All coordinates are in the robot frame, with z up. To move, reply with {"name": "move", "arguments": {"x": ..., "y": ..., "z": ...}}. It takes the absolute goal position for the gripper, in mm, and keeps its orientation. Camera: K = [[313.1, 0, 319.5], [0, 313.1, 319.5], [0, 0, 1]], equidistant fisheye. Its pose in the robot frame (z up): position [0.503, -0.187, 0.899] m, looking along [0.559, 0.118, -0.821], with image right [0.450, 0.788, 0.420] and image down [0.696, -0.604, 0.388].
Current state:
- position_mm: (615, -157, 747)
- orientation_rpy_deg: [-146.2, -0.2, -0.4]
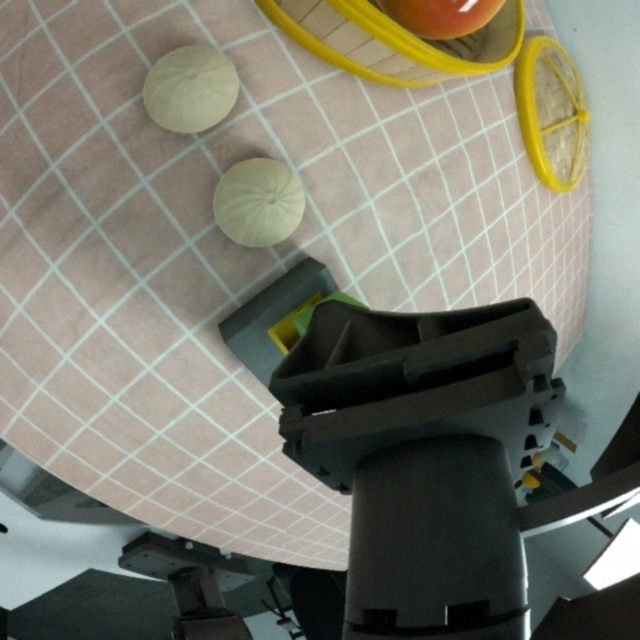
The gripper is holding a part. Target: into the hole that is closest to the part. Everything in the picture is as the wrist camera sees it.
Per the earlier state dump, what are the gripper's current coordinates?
(615, -157, 747)
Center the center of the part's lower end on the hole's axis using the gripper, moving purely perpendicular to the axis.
{"name": "move", "arguments": {"x": 618, "y": -168, "z": 747}}
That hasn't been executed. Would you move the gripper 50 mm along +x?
{"name": "move", "arguments": {"x": 665, "y": -157, "z": 747}}
